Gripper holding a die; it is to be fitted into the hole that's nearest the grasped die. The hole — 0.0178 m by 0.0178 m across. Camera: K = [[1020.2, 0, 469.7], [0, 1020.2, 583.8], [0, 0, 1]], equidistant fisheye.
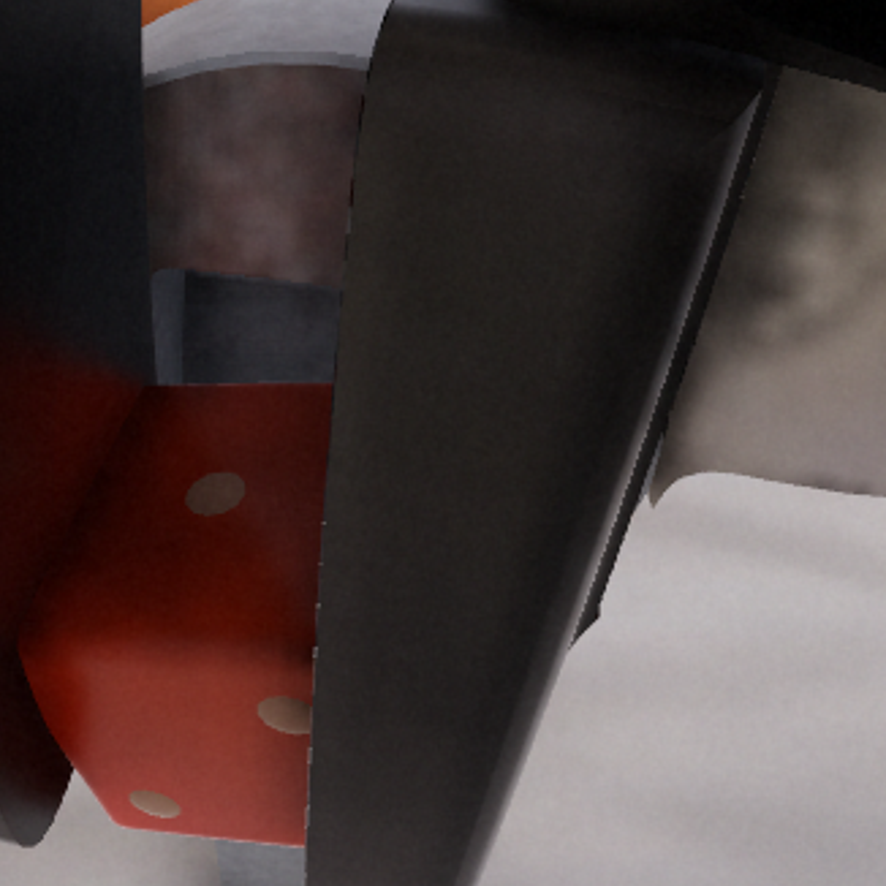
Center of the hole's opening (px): (303, 417)
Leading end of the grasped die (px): (293, 496)
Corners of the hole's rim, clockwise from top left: (148, 263), (493, 311), (432, 544), (151, 507)
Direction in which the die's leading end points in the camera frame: [0.10, -0.75, 0.65]
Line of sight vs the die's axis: 46.6 degrees
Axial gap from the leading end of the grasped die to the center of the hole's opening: 6 mm
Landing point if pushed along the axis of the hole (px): (307, 416)
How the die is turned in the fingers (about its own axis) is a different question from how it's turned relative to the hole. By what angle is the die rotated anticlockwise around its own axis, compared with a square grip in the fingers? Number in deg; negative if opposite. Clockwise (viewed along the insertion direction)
12.1
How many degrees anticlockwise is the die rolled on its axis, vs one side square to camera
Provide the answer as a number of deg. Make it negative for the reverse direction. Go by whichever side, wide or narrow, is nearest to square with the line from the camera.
22.9
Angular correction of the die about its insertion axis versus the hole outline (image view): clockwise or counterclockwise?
clockwise
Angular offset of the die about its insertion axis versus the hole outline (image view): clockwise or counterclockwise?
counterclockwise
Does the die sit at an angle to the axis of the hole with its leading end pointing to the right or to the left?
Right
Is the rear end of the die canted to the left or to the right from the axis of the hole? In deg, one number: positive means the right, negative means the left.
-5.8
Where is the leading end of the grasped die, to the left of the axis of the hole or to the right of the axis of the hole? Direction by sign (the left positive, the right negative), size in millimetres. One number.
0
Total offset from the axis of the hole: 0 mm
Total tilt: 5.9 degrees
